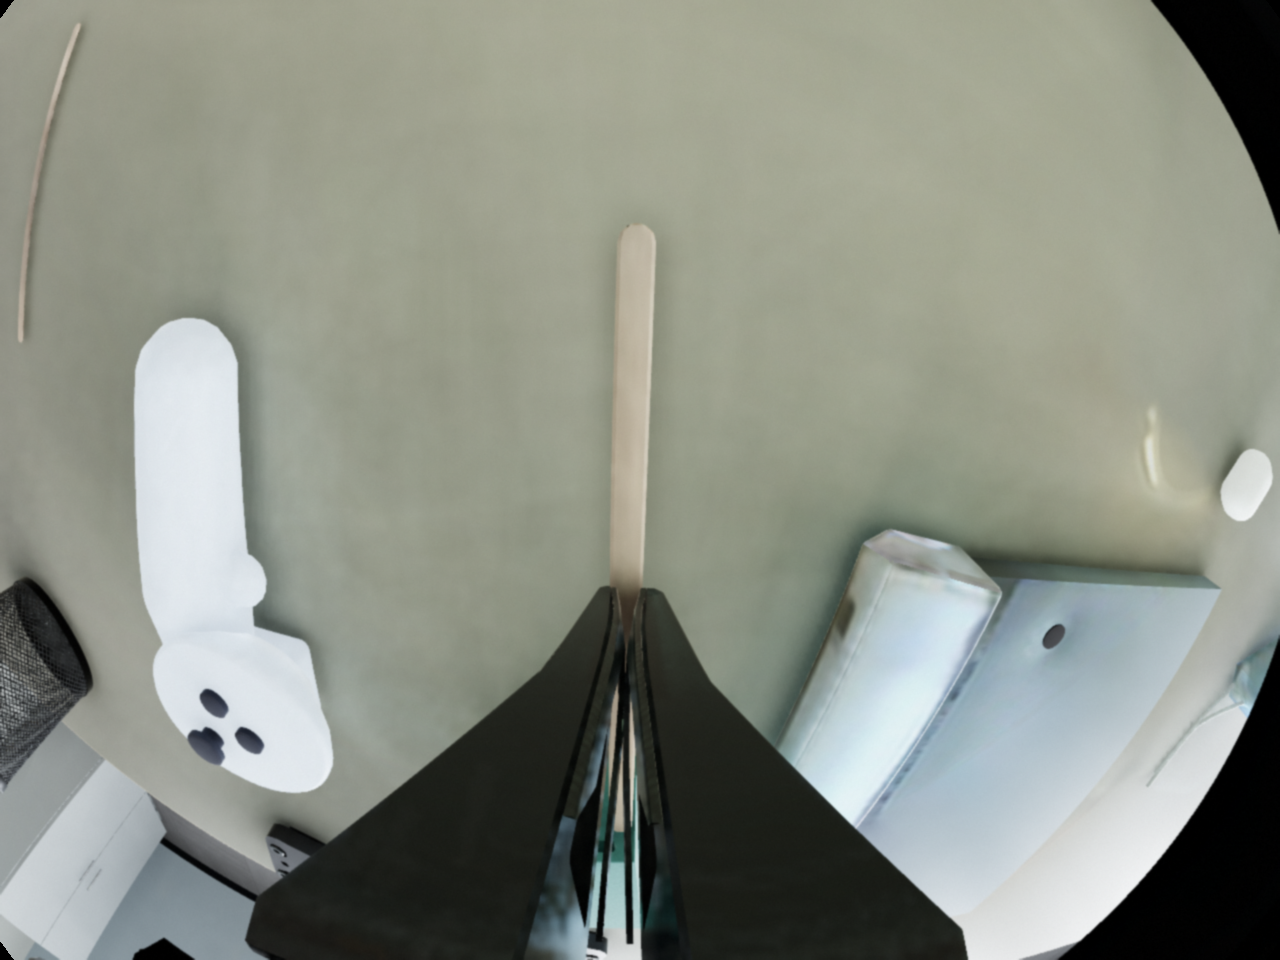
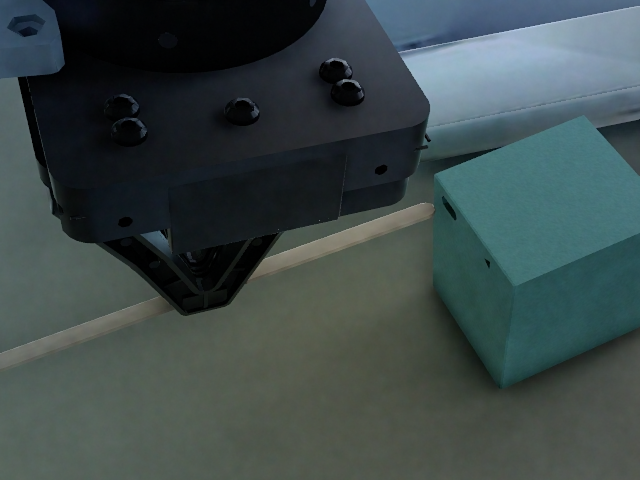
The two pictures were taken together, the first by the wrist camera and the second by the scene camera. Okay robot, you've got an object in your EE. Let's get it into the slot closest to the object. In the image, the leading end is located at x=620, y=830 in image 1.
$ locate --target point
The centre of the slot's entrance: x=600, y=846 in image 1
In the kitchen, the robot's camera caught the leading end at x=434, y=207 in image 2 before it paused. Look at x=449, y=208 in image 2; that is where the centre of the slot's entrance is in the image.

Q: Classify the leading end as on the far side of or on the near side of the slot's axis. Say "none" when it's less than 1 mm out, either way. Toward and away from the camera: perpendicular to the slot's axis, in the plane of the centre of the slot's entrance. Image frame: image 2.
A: far side
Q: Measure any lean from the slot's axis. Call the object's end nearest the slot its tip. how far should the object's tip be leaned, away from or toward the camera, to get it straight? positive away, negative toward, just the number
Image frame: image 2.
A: +4°
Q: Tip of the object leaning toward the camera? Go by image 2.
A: Yes
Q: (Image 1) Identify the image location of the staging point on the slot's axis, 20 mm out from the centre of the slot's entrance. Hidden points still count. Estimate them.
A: x=593, y=805
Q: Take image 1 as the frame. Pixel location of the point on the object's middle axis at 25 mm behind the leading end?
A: x=621, y=773
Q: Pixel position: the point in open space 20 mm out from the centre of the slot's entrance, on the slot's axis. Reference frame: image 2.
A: x=383, y=234
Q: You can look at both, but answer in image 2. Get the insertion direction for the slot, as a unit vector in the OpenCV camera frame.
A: [0.91, -0.37, 0.18]
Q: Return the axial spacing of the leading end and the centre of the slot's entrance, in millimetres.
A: 1.7 mm
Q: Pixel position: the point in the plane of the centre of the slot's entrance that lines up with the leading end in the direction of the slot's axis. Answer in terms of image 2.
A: x=440, y=205
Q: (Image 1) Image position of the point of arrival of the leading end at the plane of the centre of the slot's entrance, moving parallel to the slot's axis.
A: x=620, y=834
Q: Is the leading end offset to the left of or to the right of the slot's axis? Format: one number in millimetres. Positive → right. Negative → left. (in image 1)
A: +5.8
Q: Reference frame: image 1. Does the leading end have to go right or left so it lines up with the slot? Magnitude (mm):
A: left, 5.8 mm
